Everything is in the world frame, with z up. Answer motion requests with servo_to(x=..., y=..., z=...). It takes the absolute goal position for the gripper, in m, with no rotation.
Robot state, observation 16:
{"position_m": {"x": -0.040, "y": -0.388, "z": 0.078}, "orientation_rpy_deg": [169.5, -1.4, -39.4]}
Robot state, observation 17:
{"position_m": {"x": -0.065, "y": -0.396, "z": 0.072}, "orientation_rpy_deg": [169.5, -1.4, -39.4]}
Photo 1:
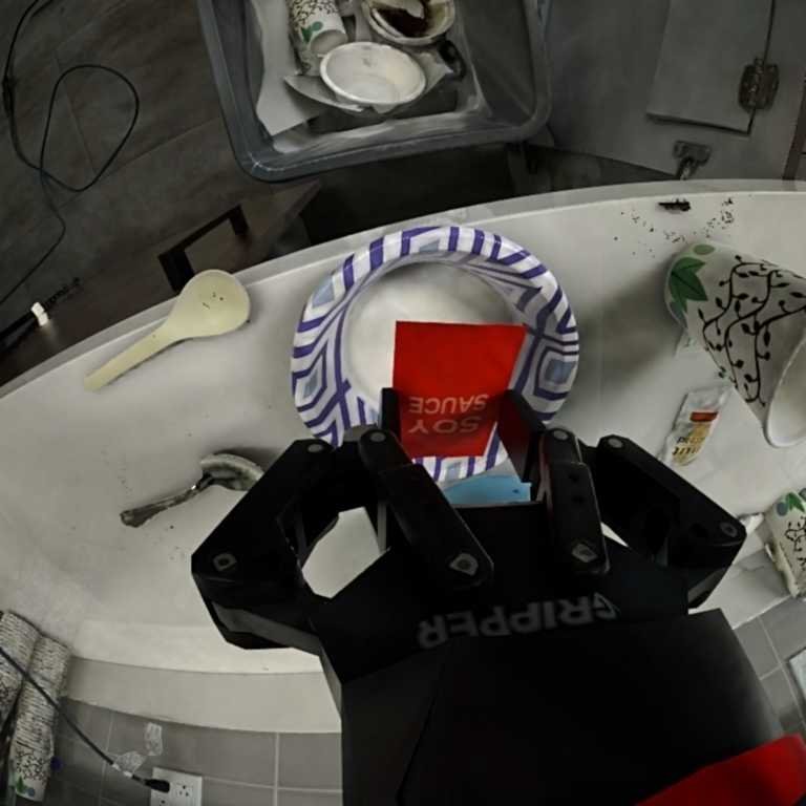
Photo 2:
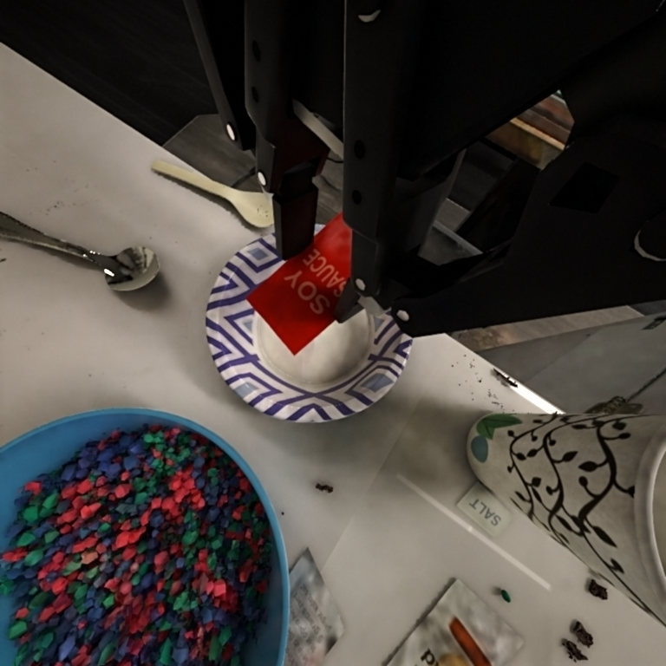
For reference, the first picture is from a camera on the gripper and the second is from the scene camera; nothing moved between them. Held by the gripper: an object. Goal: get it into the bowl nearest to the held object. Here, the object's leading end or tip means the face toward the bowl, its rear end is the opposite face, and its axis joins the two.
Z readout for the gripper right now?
0.072
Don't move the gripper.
servo_to(x=-0.065, y=-0.396, z=0.072)
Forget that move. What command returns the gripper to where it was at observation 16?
servo_to(x=-0.040, y=-0.388, z=0.078)
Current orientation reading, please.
[169.5, -1.4, -39.4]
